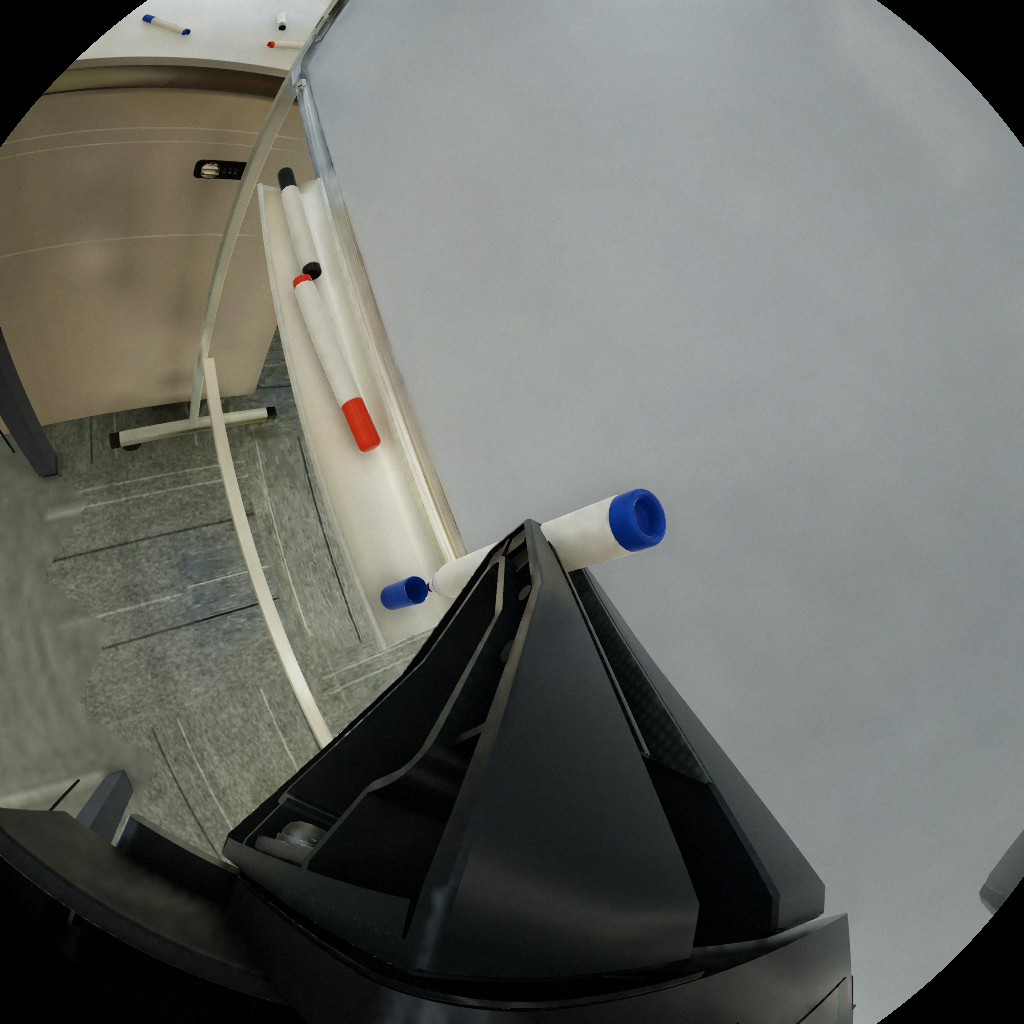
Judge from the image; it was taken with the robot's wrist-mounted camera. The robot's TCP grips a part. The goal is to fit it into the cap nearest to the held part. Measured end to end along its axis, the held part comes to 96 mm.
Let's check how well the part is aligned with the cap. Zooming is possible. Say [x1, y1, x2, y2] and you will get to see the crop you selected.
[360, 520, 480, 640]
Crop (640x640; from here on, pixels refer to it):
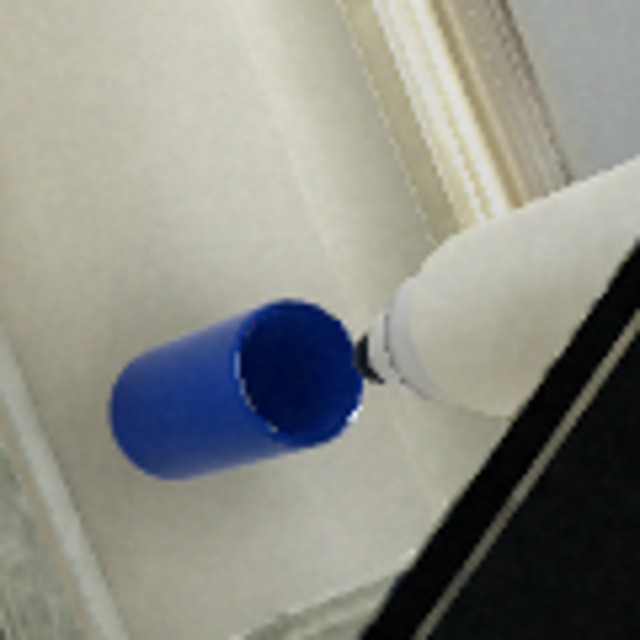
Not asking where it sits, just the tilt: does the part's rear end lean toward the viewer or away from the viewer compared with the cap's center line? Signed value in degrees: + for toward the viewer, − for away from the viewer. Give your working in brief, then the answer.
If it were straight, the part would be seen about 31° from end-on
It's seen about 23° from end-on
Its rear end leans 31 - 23 = 8° toward the viewer, so its leading end points away from the viewer
Answer: 8
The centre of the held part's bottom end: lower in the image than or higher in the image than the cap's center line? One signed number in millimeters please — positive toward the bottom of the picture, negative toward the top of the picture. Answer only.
0.7
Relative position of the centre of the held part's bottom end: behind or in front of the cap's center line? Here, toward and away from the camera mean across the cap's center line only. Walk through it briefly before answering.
Leading end at (364, 361), cap at (299, 371)
Gap along the axis ≈ 11.9 mm
Pushed straight in, it lands at (280, 387)
Its miss has a component of 22.5 px toward the viewer
Scale that way ≈ 12.56 px/mm
Offset = 22.5 / 12.56 = 1.8 mm
Answer: in front
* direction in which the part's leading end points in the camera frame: [-0.54, 0.26, 0.80]
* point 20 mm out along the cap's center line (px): (446, 323)
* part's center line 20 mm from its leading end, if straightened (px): (531, 307)
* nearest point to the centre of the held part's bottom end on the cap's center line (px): (383, 344)
